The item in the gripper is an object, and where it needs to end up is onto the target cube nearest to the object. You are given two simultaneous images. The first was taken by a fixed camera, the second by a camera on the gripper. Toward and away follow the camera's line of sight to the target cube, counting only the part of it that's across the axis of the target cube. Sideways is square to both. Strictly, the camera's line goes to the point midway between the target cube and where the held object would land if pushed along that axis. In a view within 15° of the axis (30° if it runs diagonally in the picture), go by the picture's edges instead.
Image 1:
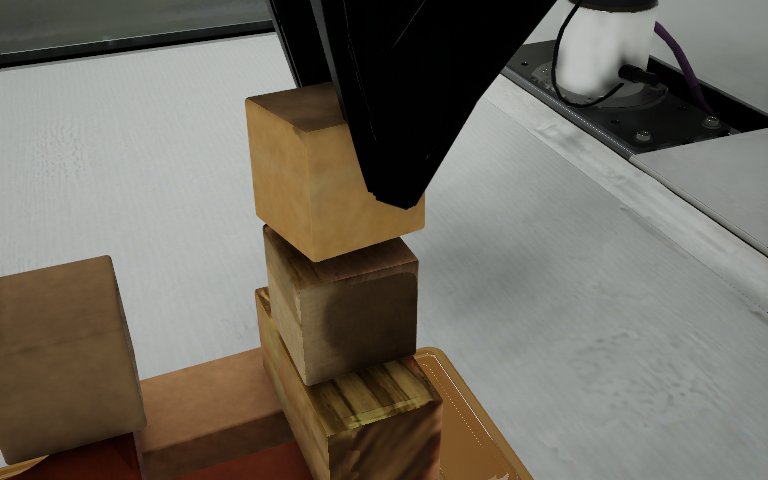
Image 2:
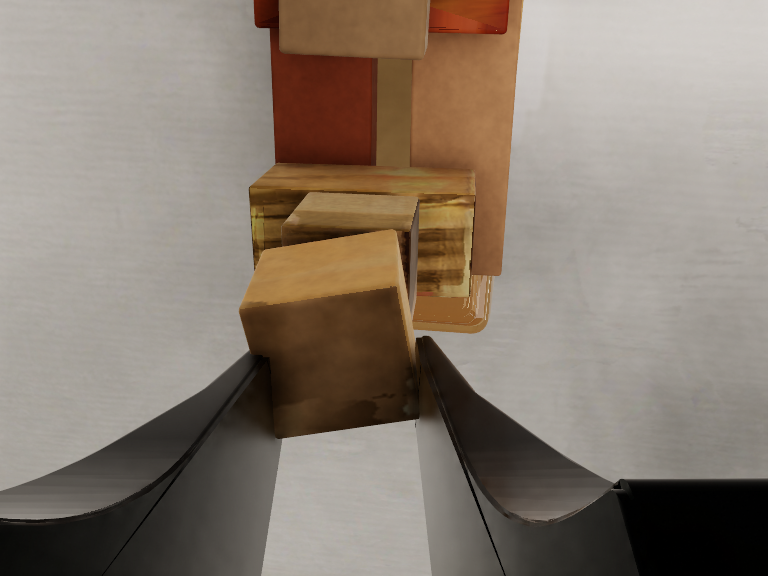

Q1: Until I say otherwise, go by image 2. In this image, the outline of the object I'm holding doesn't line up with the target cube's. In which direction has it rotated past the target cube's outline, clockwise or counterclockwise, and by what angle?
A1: Counterclockwise, 10°.
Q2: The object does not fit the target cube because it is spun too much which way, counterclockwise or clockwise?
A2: counterclockwise
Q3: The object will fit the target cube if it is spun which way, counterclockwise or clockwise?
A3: clockwise
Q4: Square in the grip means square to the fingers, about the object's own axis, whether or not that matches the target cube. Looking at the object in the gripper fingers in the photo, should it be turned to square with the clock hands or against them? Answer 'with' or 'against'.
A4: with
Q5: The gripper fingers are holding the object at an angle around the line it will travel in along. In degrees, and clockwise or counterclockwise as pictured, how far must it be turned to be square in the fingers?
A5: 9 degrees, clockwise
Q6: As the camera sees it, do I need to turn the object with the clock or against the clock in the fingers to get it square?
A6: with
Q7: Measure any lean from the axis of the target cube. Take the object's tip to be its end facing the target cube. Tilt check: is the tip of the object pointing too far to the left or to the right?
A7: left
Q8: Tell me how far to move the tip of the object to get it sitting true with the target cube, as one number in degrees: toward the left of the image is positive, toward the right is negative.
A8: -7°
